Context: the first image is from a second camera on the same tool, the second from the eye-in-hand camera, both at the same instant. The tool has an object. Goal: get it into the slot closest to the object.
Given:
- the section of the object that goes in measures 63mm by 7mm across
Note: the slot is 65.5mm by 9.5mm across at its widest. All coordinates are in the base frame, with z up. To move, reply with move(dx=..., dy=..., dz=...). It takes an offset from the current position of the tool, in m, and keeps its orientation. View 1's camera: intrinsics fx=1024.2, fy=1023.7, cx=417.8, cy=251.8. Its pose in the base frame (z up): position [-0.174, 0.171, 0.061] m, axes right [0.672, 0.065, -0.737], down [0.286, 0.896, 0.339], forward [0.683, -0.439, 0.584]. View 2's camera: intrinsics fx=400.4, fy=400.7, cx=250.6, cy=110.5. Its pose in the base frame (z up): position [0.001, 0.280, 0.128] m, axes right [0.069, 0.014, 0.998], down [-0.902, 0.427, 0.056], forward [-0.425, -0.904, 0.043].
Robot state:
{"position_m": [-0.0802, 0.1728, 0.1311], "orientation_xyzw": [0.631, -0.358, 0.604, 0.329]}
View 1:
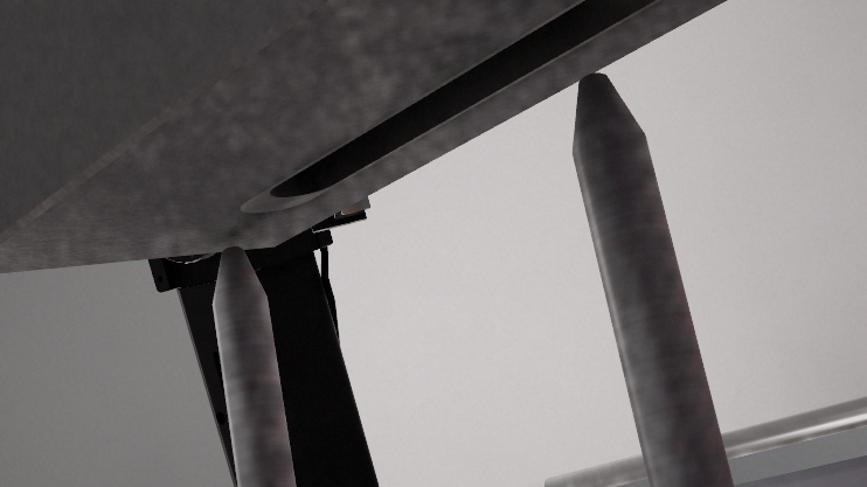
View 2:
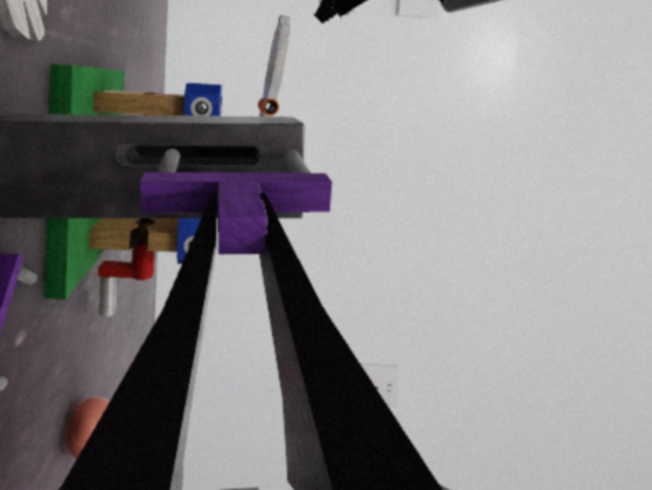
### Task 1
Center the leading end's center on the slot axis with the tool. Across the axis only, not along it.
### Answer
move(dx=-0.0030, dy=0.0012, dz=-0.0189)
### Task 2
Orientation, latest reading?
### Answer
[0.631, -0.358, 0.604, 0.329]
